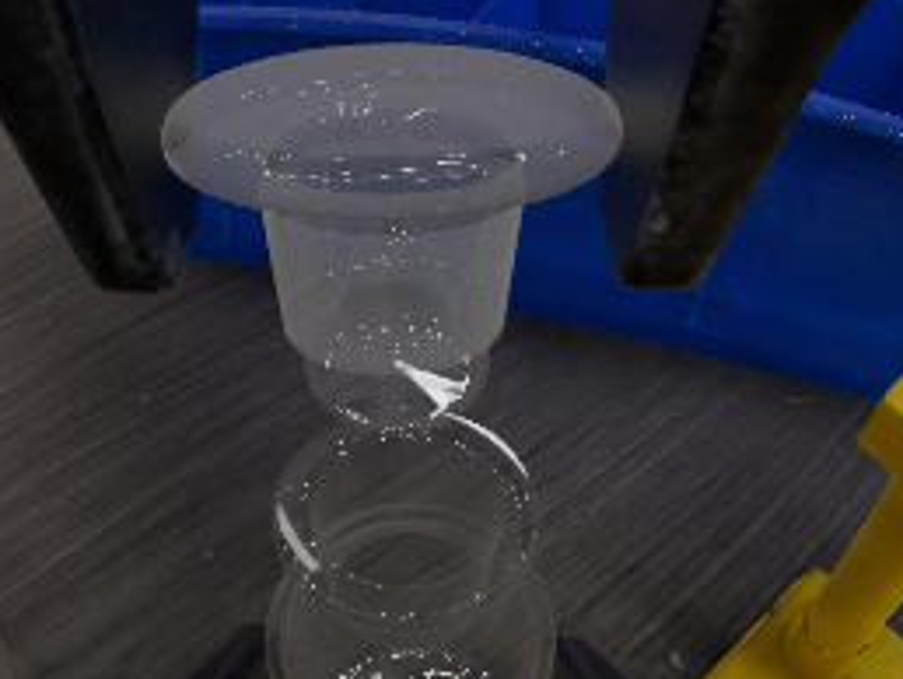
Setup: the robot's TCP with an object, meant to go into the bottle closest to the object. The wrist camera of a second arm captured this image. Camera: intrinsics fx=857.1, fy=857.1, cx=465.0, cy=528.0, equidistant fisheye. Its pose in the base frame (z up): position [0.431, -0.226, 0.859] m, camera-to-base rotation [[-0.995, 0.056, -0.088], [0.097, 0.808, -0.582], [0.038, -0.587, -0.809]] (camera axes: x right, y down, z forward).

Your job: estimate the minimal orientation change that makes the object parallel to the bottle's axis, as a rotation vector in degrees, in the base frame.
[-9, 1, 0]

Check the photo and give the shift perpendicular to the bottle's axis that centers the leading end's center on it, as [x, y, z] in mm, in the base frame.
[-0.7, 0.5, 0.0]

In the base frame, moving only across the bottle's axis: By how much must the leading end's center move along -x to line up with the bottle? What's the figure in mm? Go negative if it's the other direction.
1

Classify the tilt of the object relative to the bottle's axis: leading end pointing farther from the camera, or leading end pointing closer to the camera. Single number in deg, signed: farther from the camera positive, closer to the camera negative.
-9

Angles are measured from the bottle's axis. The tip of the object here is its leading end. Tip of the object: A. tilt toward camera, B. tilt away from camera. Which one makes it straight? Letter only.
B
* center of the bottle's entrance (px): (405, 502)
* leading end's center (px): (393, 314)
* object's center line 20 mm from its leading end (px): (391, 116)
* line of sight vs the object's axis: 60 deg
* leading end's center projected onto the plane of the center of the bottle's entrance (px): (399, 499)
